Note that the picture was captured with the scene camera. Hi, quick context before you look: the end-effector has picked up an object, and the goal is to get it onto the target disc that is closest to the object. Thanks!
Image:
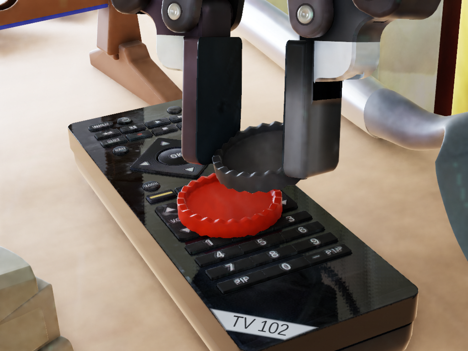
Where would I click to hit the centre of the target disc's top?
[229, 195]
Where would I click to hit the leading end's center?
[269, 164]
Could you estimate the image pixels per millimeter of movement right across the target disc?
3.2
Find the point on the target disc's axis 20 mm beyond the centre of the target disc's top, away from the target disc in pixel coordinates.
[226, 137]
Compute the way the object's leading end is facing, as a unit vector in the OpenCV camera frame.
[0.21, 0.85, 0.48]
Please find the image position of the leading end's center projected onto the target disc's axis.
[227, 159]
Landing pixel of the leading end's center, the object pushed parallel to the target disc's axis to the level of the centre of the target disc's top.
[270, 200]
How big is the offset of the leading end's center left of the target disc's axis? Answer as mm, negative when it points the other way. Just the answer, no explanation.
-12.8
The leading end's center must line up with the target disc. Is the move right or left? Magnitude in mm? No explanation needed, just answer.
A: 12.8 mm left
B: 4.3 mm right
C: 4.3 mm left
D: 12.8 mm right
A
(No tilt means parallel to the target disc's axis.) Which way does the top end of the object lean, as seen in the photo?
Left
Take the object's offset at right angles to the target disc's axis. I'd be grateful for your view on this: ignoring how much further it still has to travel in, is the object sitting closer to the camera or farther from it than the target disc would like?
closer
